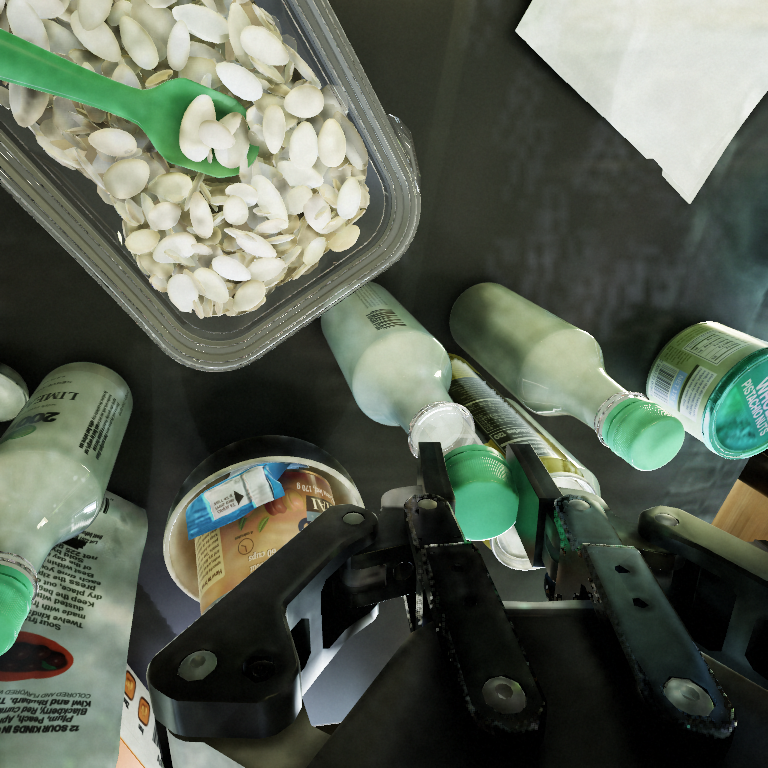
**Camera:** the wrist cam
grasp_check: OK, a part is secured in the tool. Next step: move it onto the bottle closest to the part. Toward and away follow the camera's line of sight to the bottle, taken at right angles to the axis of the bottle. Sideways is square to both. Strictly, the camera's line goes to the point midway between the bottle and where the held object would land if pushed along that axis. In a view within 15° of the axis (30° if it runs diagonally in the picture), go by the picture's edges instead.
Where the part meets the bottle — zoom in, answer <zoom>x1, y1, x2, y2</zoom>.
<zoom>400, 420, 550, 570</zoom>
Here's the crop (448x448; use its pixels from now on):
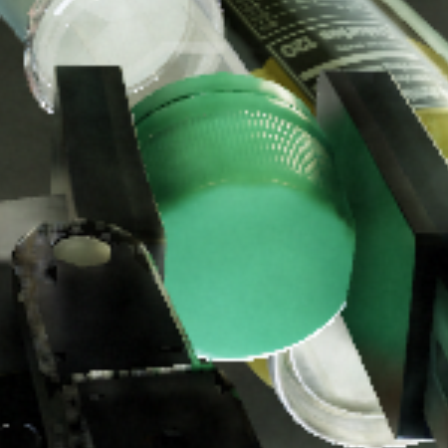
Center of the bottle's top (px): (176, 114)
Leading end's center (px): (213, 164)
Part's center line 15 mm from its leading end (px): (235, 253)
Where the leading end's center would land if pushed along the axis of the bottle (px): (176, 112)
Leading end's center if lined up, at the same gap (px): (213, 165)

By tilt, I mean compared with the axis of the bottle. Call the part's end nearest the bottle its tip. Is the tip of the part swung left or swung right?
It's swung right.

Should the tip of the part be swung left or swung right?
It should be swung left.
